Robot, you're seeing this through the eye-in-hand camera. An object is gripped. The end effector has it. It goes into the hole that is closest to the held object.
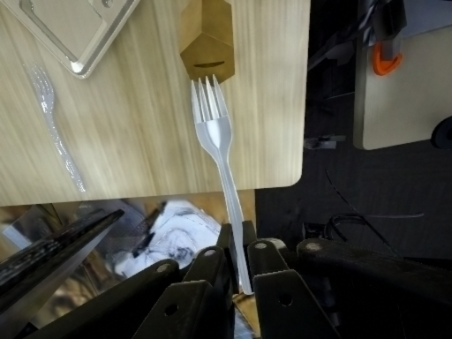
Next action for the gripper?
Swing the object's tail end 12° to the left and 6° toward the viewer, pivoting on its leading end. Move the object 5.0 mm to the right and 6.2 mm toward the viewer. Then push it straight in.
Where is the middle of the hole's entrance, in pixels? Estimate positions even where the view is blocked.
(209, 65)
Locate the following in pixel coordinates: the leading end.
(202, 76)
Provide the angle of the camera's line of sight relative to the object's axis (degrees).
51°
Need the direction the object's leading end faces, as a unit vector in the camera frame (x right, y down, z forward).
[-0.22, -0.97, 0.09]
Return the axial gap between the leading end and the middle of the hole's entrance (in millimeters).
4.5 mm
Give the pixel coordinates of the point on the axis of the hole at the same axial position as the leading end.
(209, 70)
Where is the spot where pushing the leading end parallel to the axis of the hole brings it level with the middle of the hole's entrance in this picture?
(202, 72)
